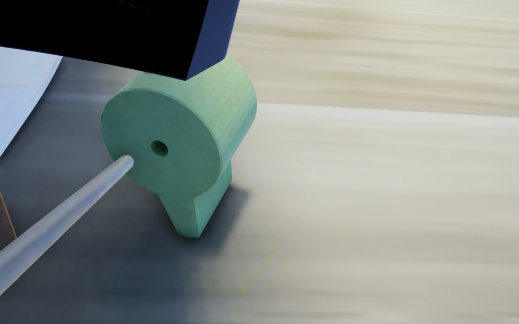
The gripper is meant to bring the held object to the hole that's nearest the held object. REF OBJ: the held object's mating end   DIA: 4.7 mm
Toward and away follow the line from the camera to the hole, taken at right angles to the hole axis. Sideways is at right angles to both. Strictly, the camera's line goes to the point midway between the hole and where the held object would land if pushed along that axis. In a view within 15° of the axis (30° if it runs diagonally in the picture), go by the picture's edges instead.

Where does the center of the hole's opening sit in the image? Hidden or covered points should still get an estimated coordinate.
(159, 148)

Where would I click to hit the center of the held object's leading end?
(129, 159)

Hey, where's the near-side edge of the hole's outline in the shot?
(163, 143)

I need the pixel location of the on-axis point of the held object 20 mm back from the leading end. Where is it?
(88, 195)

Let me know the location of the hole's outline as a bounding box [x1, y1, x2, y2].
[150, 140, 168, 156]

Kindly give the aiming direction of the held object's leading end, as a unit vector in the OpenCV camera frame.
[0.27, -0.45, 0.85]

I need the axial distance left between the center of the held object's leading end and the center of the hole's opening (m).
0.018

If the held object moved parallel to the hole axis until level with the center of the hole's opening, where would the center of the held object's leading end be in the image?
(159, 125)

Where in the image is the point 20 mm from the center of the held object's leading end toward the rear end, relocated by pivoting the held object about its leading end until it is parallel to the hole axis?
(88, 206)

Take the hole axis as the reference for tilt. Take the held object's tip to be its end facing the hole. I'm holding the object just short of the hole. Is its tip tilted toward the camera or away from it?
Away from the camera.

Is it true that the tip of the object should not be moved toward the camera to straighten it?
No

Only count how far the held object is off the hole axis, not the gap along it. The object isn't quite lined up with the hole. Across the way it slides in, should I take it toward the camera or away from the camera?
away
